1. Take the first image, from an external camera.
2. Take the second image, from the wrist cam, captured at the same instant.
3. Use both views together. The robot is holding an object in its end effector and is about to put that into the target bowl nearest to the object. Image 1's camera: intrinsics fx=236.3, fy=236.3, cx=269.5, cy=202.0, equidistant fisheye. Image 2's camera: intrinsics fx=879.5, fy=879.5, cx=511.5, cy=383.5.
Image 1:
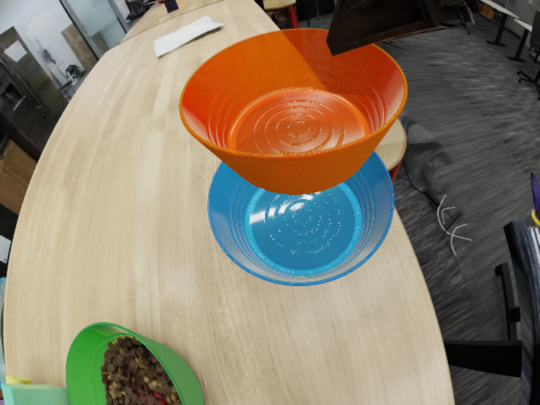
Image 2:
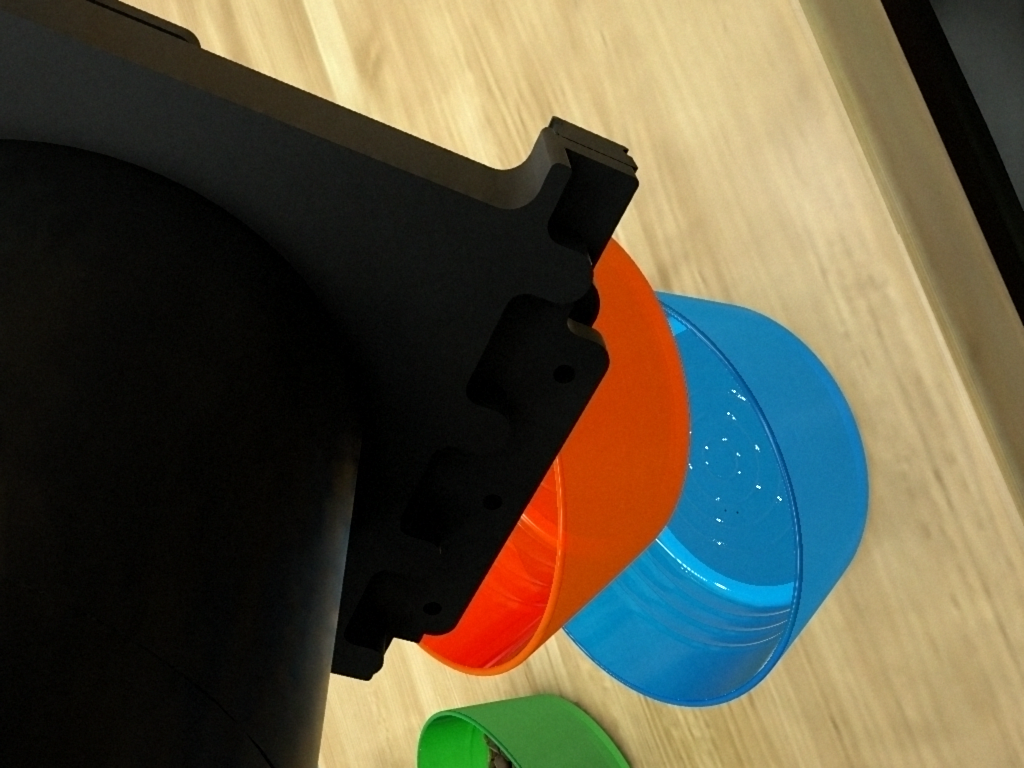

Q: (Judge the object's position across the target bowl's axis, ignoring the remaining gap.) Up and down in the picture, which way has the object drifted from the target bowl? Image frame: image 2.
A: Up

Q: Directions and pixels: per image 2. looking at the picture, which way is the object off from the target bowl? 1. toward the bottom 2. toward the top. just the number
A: 2

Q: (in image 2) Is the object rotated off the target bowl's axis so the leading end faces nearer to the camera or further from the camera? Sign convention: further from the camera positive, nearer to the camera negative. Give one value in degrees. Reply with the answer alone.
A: -1

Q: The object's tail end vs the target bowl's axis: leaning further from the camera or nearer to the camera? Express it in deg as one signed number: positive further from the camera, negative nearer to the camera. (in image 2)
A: 1

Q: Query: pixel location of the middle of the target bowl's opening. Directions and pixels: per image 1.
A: (299, 186)

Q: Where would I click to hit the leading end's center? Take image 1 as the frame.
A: (298, 132)

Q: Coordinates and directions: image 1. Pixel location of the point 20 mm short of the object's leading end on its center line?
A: (295, 109)

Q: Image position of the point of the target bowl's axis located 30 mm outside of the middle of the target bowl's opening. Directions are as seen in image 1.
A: (295, 156)

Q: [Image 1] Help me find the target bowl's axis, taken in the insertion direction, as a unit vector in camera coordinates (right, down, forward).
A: [0.16, 0.47, 0.87]

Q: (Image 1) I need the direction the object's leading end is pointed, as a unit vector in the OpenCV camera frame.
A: [0.17, 0.46, 0.87]

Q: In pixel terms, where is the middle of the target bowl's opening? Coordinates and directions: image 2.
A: (616, 497)

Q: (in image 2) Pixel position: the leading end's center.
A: (559, 387)

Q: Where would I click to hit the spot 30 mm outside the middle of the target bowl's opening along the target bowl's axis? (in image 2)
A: (532, 529)

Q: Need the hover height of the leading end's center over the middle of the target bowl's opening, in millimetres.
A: 13

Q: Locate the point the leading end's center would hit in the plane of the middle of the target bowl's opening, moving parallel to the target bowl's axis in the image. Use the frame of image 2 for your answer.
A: (596, 377)

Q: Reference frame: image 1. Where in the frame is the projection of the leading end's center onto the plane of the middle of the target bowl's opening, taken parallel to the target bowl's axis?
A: (299, 145)
